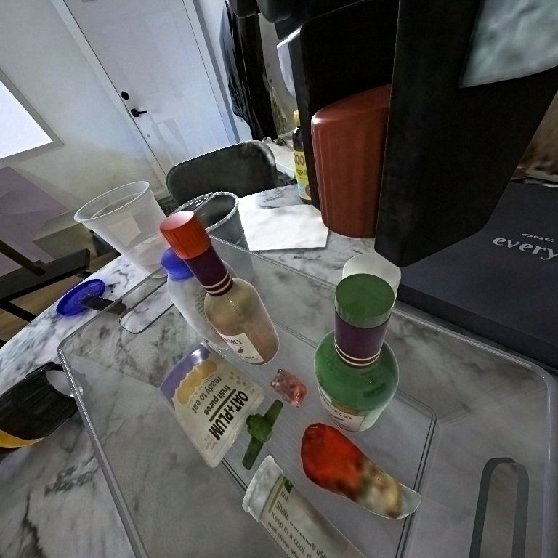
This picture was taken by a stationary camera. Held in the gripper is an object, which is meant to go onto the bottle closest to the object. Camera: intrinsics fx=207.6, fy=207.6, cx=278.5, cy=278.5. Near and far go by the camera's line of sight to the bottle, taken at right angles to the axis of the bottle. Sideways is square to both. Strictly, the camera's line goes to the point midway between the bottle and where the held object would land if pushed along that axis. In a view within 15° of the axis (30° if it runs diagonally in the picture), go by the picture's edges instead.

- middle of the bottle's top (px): (363, 293)
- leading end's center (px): (370, 210)
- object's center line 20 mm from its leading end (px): (377, 109)
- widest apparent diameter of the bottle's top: 60 px
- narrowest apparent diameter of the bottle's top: 44 px
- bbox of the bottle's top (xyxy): [335, 273, 394, 317]
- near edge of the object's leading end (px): (366, 239)
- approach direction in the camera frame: [0.21, 0.66, 0.72]
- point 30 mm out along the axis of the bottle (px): (373, 225)
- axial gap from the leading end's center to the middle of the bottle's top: 35.7 mm
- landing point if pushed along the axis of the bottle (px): (360, 296)

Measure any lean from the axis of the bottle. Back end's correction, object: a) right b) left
a

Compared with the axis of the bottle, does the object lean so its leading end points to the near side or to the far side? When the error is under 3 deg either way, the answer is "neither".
neither
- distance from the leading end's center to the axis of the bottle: 1.9 mm
